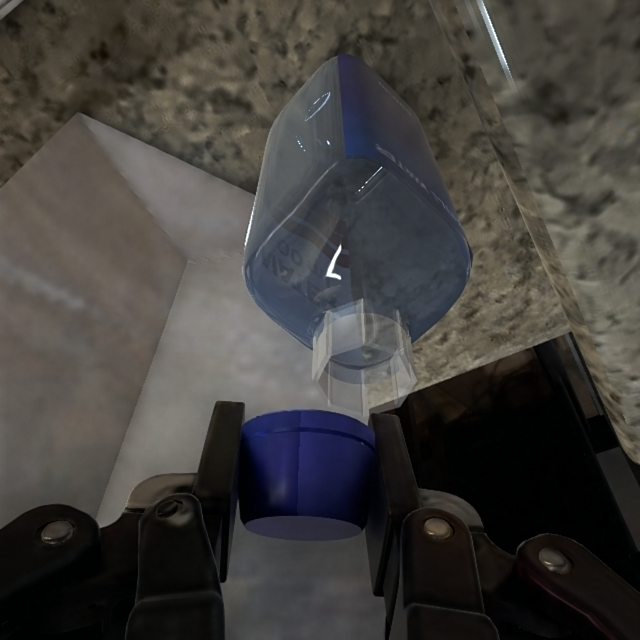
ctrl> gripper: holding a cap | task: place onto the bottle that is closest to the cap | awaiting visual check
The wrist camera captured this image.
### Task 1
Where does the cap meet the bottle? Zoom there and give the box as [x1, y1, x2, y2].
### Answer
[150, 270, 500, 620]
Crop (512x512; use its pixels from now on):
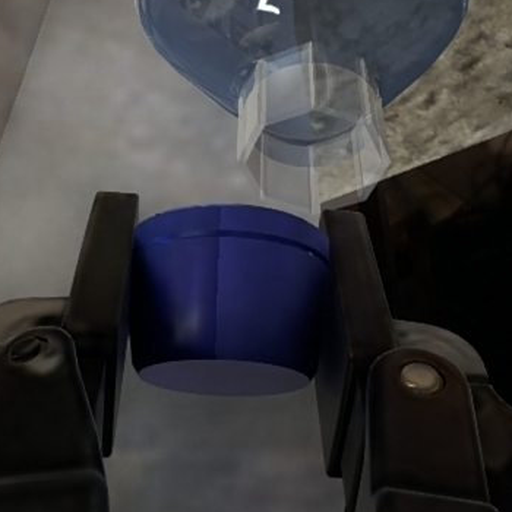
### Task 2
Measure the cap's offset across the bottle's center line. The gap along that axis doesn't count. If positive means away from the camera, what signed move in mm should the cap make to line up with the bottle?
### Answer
-3 mm
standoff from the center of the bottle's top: 14 mm
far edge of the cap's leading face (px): (235, 270)
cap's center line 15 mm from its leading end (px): (226, 334)
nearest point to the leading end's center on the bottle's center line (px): (318, 227)
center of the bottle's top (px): (314, 162)
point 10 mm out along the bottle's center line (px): (316, 206)
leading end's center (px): (230, 238)
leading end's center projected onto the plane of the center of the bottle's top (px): (233, 174)
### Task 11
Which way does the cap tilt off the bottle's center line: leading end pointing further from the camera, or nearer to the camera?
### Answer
nearer
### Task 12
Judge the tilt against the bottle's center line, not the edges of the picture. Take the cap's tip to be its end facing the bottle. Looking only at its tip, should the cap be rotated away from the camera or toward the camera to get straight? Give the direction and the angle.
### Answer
Away from the camera, 20°
